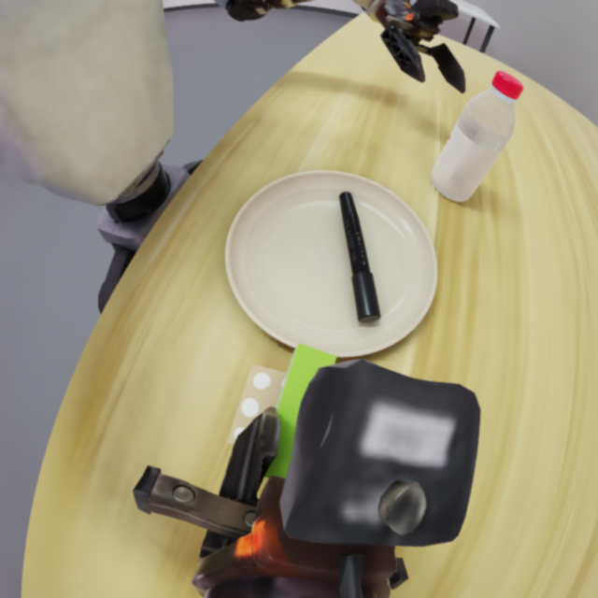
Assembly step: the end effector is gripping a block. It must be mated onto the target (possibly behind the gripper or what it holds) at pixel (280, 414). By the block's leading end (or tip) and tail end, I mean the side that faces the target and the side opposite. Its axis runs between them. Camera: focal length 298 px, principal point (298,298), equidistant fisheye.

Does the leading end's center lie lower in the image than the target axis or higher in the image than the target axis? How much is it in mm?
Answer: Lower, 0.2 mm
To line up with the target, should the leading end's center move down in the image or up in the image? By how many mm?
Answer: Up, 0.2 mm
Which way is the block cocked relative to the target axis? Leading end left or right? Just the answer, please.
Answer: Left
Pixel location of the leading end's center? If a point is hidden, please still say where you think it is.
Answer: (294,415)
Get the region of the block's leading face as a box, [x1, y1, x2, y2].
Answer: [254, 349, 330, 483]
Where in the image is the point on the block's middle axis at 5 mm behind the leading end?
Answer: (296,414)
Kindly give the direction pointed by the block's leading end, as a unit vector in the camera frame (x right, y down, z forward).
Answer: [-0.20, 0.44, 0.88]
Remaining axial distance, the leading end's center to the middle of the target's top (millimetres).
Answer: Hard to tell when looking along the axis: probably 10 to 29 mm. A side view would help.
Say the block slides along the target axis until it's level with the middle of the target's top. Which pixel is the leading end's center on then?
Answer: (293,415)
